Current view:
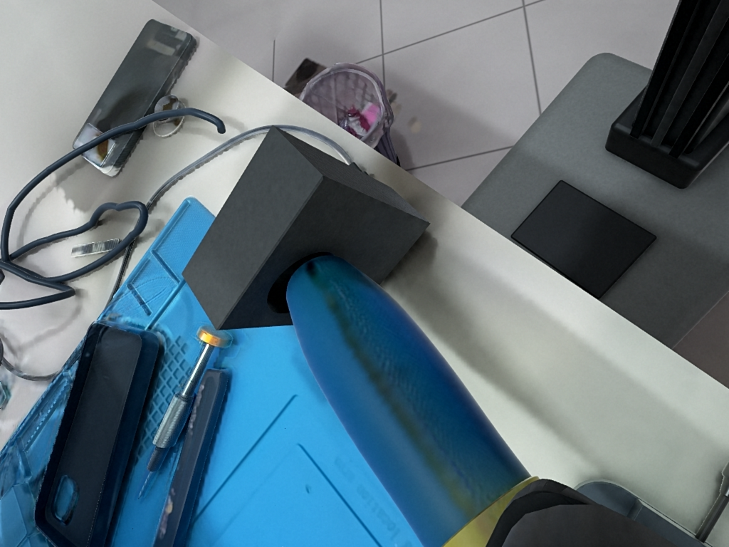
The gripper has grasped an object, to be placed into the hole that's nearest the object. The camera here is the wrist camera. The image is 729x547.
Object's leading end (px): (316, 281)
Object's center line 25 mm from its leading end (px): (344, 320)
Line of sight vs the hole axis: 60 degrees
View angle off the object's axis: 48 degrees
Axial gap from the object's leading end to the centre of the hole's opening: 3.4 mm
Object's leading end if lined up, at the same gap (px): (308, 289)
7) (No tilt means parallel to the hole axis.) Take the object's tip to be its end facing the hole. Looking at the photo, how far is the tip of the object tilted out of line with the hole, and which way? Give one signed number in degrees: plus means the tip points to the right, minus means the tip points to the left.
4°
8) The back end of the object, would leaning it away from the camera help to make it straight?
Yes
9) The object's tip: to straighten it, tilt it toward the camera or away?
Toward, by 13°.
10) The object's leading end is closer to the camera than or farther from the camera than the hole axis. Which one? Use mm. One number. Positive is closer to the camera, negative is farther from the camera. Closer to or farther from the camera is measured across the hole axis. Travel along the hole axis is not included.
+1.3
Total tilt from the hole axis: 13 degrees
